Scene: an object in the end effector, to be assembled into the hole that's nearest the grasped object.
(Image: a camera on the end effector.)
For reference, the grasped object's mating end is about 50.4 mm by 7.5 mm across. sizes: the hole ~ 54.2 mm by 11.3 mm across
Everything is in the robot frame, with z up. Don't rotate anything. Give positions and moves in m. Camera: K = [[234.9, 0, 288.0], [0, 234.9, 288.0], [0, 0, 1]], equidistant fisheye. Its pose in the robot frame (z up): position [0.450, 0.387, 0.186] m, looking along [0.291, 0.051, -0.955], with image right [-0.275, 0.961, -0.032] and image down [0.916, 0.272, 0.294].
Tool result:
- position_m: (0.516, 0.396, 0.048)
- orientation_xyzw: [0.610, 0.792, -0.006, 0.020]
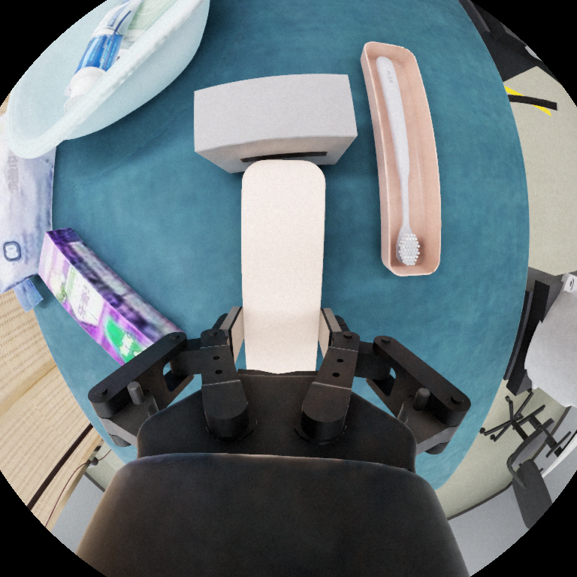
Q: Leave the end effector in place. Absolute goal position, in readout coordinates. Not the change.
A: (0.516, 0.396, 0.048)
